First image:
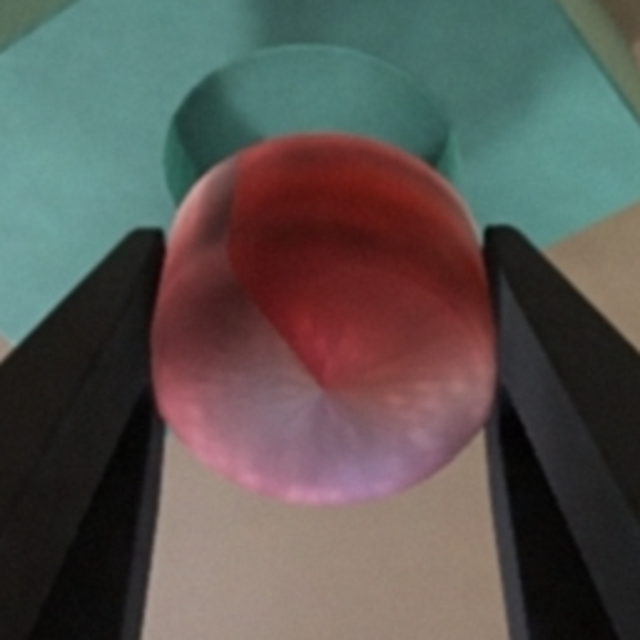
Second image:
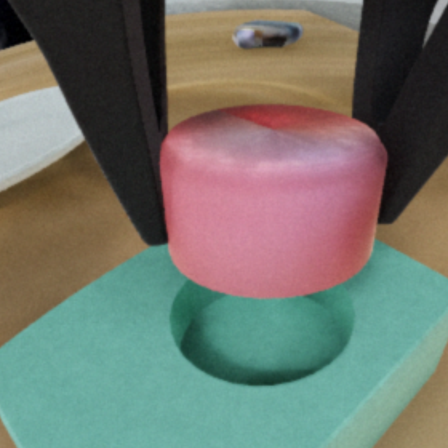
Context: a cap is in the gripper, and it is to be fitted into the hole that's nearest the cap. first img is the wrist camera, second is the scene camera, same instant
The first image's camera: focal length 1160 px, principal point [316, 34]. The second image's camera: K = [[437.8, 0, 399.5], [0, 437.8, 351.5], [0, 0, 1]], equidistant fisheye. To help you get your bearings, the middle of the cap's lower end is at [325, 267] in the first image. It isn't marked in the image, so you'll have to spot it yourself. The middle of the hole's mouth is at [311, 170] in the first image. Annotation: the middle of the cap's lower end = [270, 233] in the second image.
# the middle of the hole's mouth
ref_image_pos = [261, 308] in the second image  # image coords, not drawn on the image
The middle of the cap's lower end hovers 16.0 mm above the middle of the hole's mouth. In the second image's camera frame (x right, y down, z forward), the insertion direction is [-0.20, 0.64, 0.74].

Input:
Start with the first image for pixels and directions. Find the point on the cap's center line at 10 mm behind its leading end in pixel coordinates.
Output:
[325, 335]
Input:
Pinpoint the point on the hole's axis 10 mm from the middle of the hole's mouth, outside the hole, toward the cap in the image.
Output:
[310, 229]
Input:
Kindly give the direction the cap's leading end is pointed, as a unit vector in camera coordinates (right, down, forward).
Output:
[0.00, -0.47, 0.88]
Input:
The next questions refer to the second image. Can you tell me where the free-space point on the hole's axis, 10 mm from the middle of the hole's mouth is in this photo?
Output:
[260, 265]
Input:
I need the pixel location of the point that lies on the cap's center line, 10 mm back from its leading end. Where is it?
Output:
[271, 175]
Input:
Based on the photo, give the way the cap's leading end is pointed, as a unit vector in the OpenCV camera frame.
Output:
[-0.18, 0.69, 0.70]
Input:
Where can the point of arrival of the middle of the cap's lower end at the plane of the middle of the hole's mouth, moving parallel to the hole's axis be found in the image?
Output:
[270, 307]
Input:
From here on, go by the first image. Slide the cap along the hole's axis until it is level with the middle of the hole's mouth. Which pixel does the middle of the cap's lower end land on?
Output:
[326, 169]
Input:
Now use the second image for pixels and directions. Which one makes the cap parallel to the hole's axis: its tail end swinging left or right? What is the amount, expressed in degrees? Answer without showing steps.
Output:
0 degrees
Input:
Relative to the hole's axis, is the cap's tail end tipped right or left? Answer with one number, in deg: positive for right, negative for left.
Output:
0
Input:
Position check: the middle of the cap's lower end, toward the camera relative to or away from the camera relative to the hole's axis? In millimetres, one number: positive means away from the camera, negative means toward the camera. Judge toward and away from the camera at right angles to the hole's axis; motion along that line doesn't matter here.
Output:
0
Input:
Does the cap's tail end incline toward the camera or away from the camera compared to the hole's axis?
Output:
Away
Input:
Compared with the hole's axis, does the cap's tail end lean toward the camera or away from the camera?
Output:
Away
